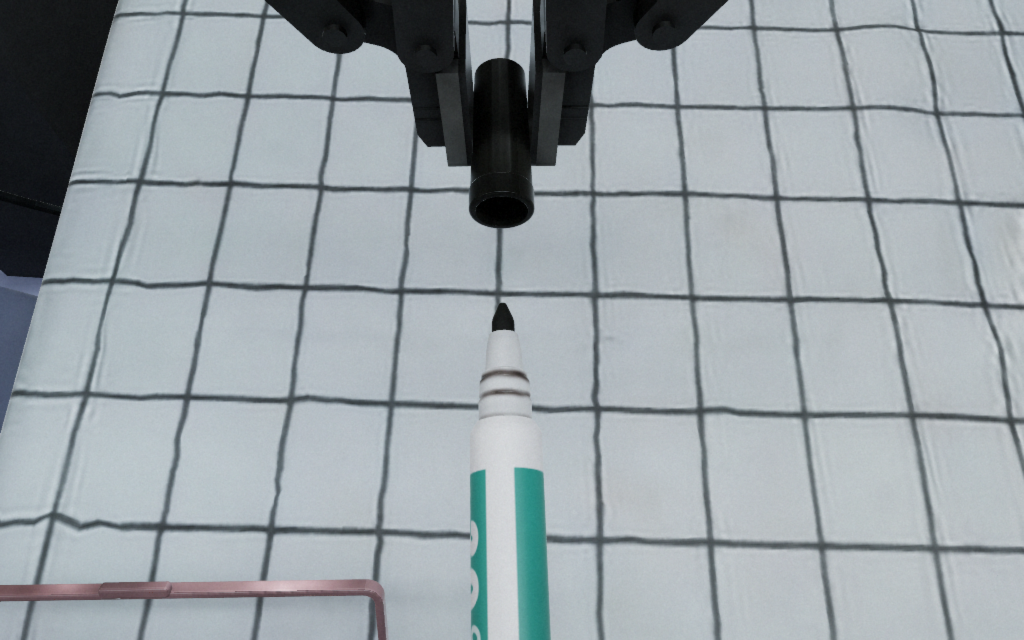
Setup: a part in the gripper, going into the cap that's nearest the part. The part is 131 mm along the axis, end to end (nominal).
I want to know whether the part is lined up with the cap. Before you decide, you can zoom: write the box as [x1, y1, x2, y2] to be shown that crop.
[360, 120, 700, 460]
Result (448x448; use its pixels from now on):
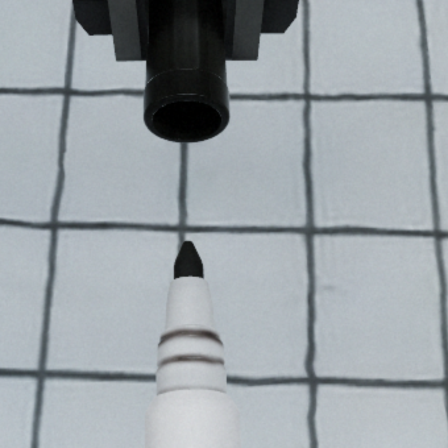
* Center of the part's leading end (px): [187, 241]
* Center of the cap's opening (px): [186, 121]
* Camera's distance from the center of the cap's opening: 21.0 cm
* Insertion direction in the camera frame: [-0.02, -0.90, 0.45]
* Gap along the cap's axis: 23 mm
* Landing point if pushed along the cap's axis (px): [186, 133]
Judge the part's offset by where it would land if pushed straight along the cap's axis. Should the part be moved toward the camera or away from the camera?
toward the camera
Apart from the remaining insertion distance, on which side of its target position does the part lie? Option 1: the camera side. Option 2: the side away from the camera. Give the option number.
2
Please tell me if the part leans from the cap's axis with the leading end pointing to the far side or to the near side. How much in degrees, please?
Near side, 4.4 degrees
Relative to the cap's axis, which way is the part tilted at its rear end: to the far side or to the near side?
Far side
